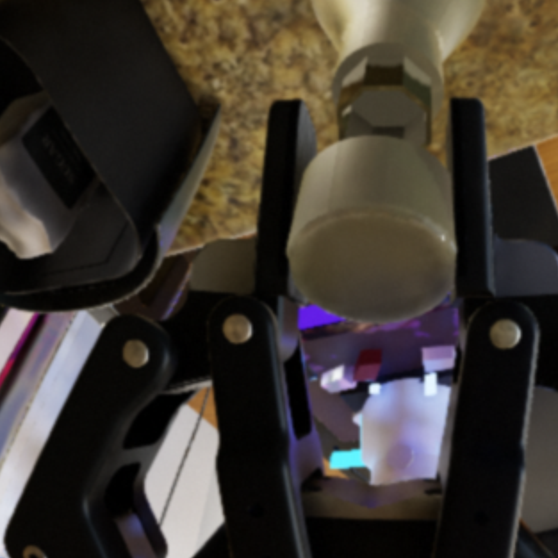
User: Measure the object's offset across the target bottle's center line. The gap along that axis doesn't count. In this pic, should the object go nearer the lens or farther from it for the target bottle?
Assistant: Farther

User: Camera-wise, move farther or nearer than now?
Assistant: Farther
